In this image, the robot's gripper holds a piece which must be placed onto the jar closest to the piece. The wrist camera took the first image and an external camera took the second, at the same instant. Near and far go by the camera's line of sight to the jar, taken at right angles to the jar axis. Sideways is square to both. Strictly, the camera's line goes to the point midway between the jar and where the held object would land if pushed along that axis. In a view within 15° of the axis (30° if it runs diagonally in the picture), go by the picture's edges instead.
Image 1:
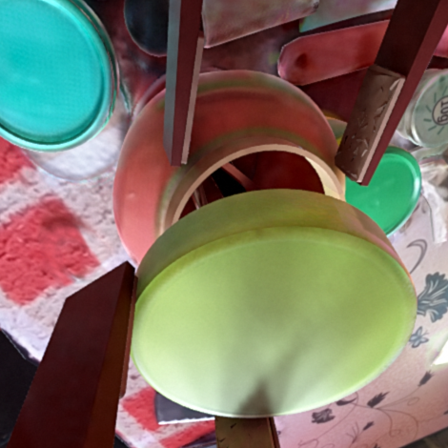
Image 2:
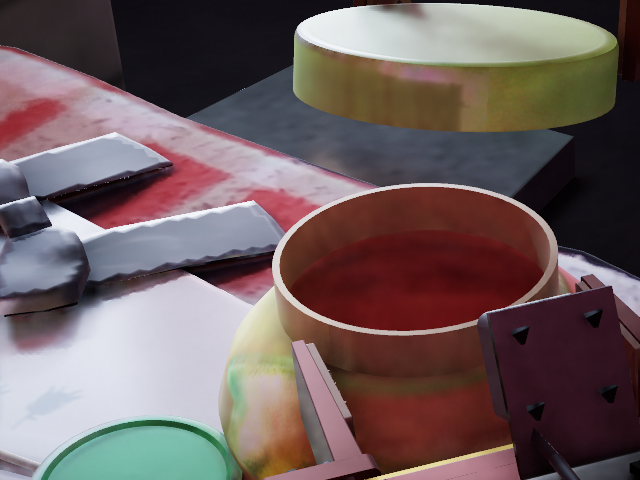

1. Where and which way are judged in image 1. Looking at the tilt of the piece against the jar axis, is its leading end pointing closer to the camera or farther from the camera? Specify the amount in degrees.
1° closer
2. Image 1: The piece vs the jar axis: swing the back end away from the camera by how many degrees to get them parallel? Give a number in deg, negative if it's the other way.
-1
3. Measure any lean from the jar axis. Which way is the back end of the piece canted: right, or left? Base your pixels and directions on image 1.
It's canted left.
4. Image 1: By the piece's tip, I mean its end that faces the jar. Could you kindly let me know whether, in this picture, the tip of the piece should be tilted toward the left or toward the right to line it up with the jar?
The tip should be tilted toward the left.
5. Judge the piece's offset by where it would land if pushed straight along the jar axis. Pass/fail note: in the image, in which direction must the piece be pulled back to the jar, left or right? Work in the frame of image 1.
Right
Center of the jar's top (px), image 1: [260, 242]
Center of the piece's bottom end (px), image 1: [262, 308]
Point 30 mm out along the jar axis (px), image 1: [288, 278]
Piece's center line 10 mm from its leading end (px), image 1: [266, 331]
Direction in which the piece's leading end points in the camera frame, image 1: [-0.03, -0.70, 0.71]
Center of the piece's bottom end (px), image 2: [453, 91]
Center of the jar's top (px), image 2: [413, 253]
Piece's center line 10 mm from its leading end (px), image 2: [454, 54]
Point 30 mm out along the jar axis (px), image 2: [406, 157]
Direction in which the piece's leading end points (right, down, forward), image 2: [-0.02, 0.95, 0.31]
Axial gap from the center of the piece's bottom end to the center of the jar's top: 44.7 mm
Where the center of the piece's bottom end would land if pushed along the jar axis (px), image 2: [461, 236]
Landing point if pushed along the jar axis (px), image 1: [226, 247]
